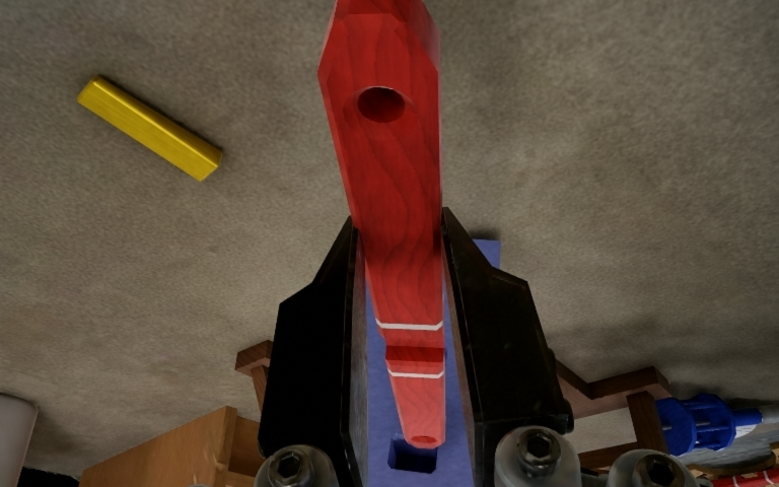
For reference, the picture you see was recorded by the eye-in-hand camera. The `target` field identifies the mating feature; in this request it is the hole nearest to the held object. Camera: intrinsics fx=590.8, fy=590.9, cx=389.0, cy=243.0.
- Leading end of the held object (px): (425, 435)
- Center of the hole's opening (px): (412, 453)
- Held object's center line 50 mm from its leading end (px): (421, 401)
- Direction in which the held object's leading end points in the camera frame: [0.08, 0.54, 0.84]
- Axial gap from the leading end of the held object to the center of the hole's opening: 3 mm
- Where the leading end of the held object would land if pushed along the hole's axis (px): (426, 438)
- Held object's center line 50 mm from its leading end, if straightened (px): (420, 393)
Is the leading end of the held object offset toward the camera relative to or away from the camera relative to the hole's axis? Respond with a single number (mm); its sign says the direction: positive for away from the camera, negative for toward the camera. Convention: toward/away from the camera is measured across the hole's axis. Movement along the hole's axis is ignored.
6
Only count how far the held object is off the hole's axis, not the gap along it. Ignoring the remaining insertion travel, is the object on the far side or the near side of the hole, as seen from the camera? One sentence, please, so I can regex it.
It is on the far side.
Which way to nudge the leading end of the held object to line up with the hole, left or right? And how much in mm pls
Left, 7 mm
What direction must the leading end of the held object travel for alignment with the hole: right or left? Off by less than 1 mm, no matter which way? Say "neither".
Left
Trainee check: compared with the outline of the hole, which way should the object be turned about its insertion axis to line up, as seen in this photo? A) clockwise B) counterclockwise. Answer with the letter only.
A
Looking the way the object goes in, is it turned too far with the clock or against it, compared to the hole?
Against it
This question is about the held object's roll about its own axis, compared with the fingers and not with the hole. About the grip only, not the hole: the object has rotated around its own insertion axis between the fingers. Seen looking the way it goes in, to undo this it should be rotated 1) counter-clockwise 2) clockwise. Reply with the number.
1
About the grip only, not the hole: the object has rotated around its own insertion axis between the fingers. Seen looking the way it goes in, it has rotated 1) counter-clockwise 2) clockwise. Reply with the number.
2
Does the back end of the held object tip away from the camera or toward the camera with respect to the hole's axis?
Toward
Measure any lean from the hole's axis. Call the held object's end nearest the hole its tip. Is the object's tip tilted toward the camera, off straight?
No.
